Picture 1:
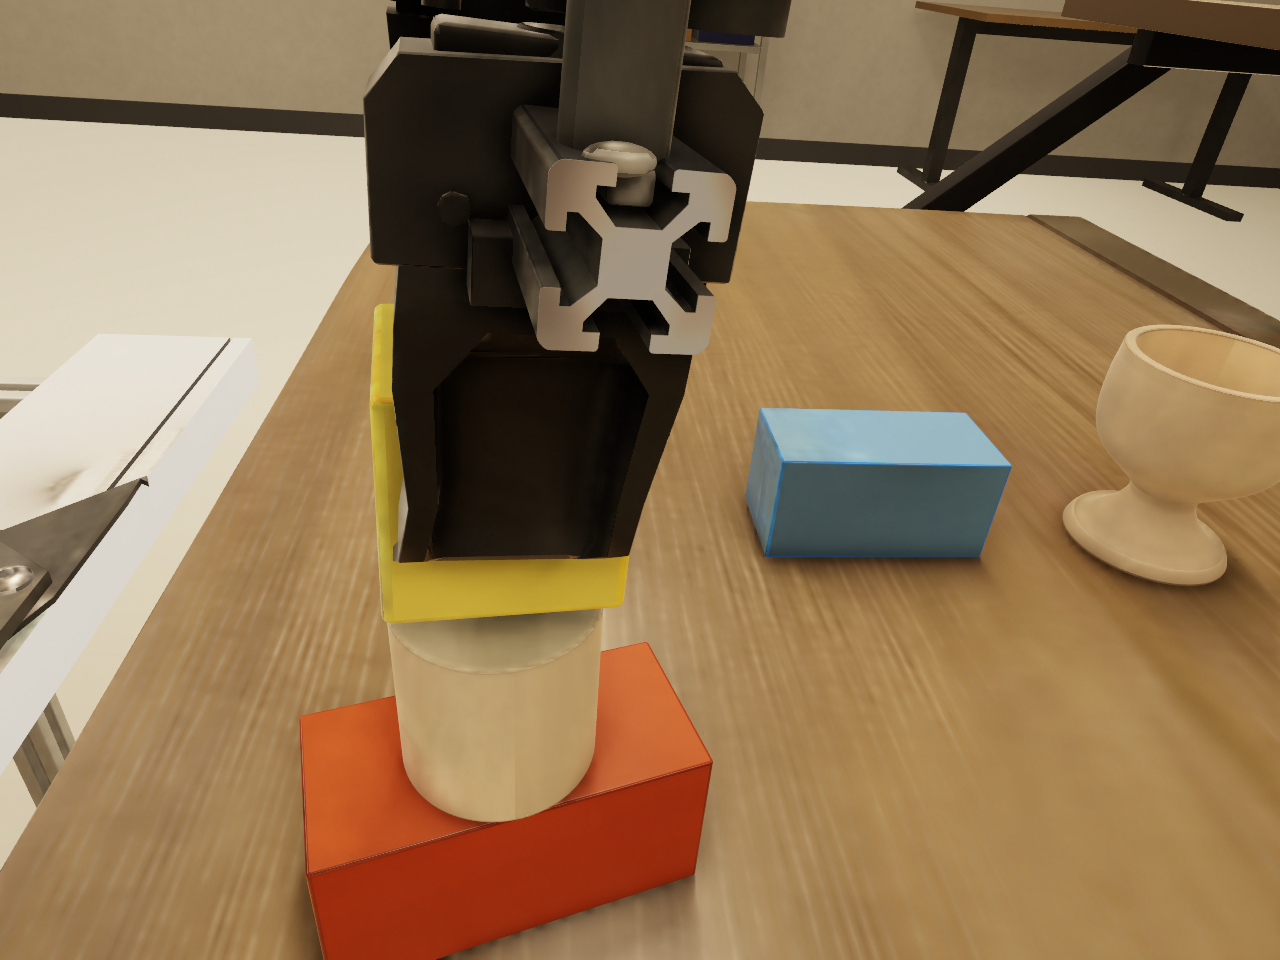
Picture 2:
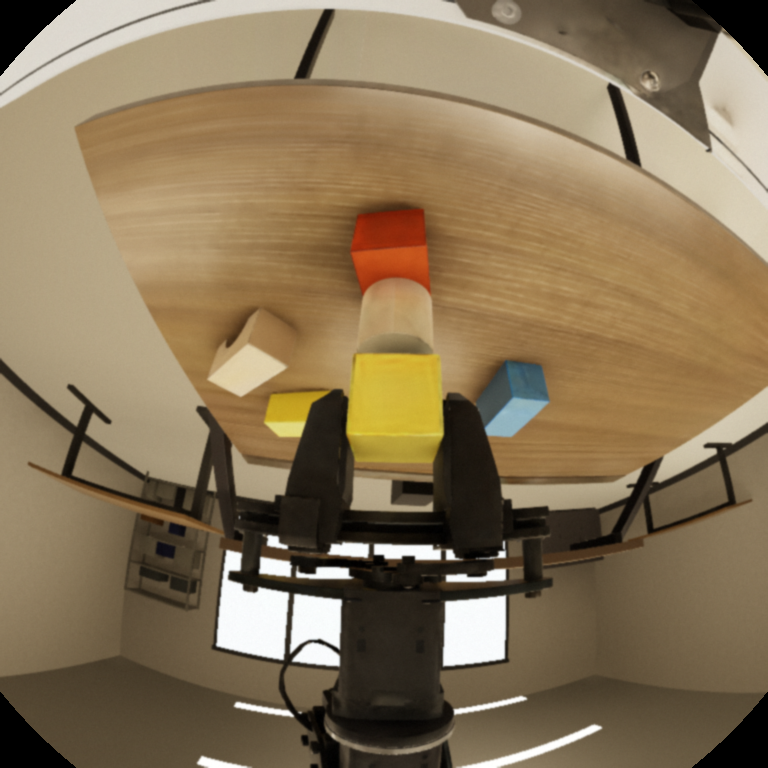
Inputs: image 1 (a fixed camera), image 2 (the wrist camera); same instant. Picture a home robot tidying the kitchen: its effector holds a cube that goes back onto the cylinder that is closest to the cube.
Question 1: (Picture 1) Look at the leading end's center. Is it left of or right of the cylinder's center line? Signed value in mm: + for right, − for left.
0.1
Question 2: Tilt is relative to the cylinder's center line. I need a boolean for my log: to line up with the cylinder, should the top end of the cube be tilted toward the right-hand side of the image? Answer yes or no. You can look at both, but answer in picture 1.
no
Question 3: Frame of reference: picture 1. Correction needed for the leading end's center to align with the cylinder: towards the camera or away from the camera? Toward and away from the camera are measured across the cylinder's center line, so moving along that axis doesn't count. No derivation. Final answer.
towards
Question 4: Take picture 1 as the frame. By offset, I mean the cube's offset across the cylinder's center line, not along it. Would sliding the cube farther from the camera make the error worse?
Yes
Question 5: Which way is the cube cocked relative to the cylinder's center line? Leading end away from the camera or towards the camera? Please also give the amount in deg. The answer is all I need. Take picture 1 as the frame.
1.2 degrees towards
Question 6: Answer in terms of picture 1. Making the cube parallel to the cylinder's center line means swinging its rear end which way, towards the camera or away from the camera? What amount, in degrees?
1.2 degrees towards
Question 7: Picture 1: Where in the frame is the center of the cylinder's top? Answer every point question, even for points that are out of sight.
(496, 594)
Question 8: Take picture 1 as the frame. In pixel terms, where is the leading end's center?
(496, 547)
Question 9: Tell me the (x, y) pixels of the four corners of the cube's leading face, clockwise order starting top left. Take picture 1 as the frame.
(384, 493), (583, 487), (625, 610), (381, 627)
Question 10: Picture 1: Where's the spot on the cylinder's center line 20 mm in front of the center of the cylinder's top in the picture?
(493, 471)
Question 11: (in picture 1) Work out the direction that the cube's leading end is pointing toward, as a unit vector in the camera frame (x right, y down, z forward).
[-0.11, 0.86, 0.51]
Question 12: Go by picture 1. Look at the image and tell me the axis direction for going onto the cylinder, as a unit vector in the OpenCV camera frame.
[-0.07, 0.84, 0.53]
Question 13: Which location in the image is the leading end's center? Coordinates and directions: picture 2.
(396, 375)
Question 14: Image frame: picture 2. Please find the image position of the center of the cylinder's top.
(395, 358)
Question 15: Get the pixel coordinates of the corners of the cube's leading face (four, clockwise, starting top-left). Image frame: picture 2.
(352, 351), (440, 353), (431, 394), (359, 393)
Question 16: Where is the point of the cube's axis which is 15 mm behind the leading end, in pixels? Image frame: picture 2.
(395, 412)
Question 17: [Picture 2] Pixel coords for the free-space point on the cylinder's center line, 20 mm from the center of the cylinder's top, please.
(393, 404)
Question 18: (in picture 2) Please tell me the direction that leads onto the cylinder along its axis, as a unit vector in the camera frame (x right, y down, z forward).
[0.05, -0.85, 0.53]
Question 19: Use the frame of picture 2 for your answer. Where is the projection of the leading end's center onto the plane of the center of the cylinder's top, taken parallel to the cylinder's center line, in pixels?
(396, 358)
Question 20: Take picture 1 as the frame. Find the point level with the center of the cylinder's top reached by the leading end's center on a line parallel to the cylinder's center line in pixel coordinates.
(497, 590)
